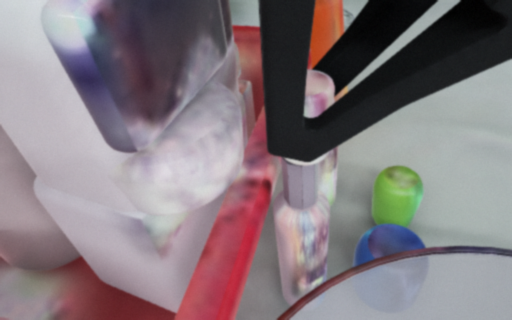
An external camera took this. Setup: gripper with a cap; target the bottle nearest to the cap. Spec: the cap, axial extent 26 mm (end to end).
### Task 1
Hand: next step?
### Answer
Move the cap 0.0016 m to the left. Then push it straight on.
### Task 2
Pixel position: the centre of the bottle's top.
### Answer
(299, 153)
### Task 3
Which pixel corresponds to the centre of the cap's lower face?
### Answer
(304, 149)
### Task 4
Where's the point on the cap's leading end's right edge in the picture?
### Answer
(329, 149)
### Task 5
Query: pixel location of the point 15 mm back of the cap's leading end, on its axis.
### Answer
(304, 113)
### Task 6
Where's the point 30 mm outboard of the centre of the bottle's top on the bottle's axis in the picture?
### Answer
(297, 77)
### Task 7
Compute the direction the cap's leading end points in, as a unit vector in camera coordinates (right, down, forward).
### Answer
[0.07, 0.72, 0.69]
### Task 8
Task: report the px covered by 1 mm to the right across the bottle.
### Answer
2.9
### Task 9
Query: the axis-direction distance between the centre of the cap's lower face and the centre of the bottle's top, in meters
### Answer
0.0026
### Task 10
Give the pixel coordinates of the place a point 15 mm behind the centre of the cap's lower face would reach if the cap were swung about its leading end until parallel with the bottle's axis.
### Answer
(303, 113)
